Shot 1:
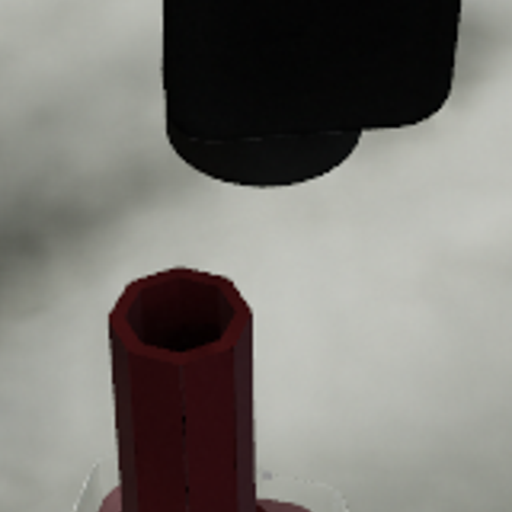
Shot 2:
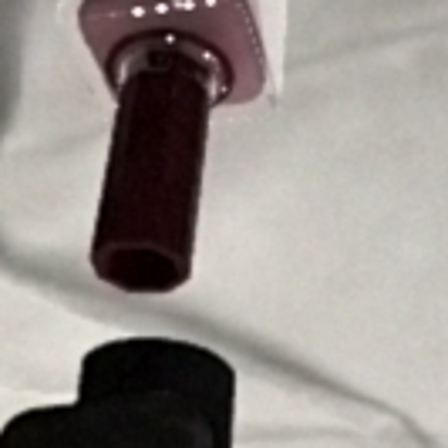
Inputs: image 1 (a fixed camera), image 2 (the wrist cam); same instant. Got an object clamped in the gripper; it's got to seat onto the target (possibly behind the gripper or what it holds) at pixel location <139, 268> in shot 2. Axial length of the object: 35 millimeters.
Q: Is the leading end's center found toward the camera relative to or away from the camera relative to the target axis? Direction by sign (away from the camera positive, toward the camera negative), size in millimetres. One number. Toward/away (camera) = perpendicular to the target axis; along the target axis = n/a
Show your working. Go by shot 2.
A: Shot 2: leading end at (158, 371), target at (139, 268)
Shot 1: leading end at (263, 125), target at (180, 314)
Let g be the gap along the axis, d the offset away from shot 2's camera, and s the offset to the right in shot 2
s ≈ 3.7 mm
In shot 2 it looks 10.8 mm out along the axis: 0.85 g + 0.52 d - 0.01 s = 10.8
In shot 1 it looks 15.8 mm out along the axis: 0.73 g - 0.54 d - 0.42 s = 15.8
Solving: g = 17.7 mm, d = -8.2 mm
Final answer: -8.2
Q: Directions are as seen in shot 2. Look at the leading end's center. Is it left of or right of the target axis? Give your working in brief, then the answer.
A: Leading end at (158, 371), target at (139, 268)
Gap along the axis ≈ 17.6 mm
Pushed straight on, it lands at (175, 236)
Its miss has a component of 30.9 px right
Scale that way ≈ 8.4 px/mm
Offset = 30.9 / 8.4 = 3.7 mm
Final answer: Right
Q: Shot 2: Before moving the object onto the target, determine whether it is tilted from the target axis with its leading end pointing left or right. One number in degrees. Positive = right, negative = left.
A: -2
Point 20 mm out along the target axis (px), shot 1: (171, 138)
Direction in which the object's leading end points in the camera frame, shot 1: [-0.04, 0.76, 0.65]
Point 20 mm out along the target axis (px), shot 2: (118, 416)
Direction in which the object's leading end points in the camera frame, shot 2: [0.04, -0.74, 0.67]
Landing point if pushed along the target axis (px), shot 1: (266, 278)
